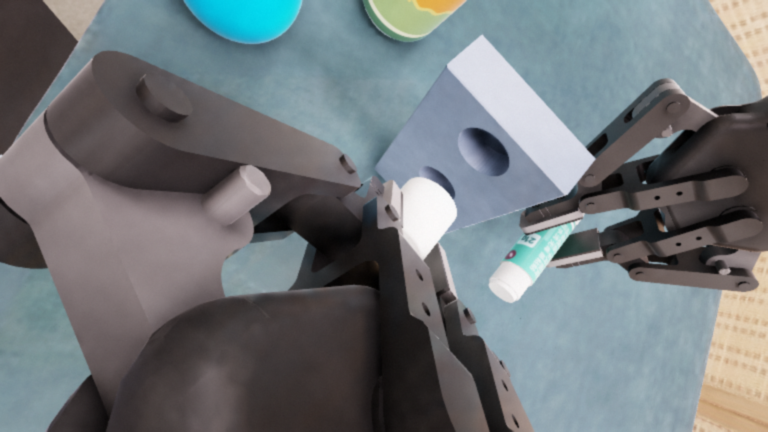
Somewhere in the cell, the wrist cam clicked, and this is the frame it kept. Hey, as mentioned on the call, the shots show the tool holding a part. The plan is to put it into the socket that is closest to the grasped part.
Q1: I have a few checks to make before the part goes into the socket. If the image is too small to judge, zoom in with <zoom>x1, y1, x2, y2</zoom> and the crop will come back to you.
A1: <zoom>350, 80, 540, 270</zoom>
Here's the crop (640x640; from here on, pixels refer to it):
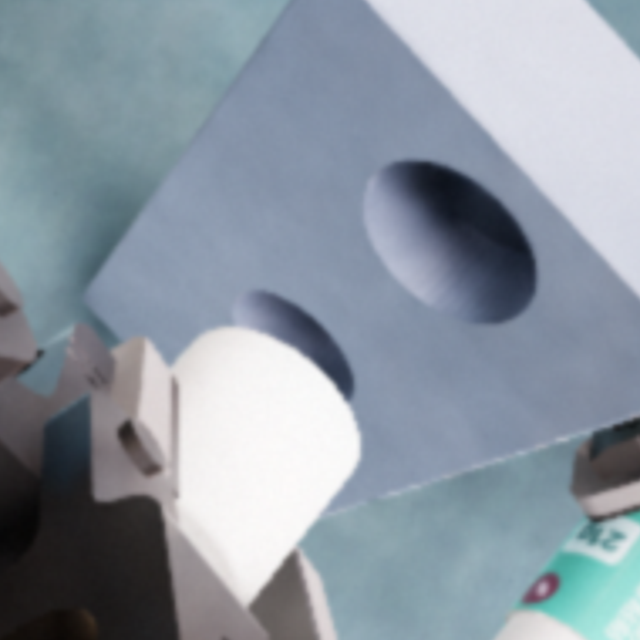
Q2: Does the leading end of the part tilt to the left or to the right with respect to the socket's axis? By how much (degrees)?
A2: 3° left
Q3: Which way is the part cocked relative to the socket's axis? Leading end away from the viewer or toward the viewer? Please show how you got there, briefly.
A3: If it were straight, the part would be seen about 65° from end-on
It's seen about 55° from end-on
Its rear end leans 65 - 55 = 10° toward the viewer, so its leading end points away from the viewer
Final answer: Away
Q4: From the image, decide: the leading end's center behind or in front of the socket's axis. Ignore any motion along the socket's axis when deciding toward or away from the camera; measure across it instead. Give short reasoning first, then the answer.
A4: Leading end at [270, 409], socket at [446, 245]
Gap along the axis ≈ 31.9 mm
Pushed straight in, it lands at [424, 251]
Its miss has a component of 18.9 px away from the viewer
Scale that way ≈ 4.76 px/mm
Offset = 18.9 / 4.76 = 4.0 mm
Final answer: Behind
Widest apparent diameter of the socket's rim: 203 px
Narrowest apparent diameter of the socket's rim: 127 px
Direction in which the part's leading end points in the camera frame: [0.60, -0.65, 0.46]
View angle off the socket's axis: 53°
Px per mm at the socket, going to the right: 7.8
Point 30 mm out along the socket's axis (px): [299, 397]
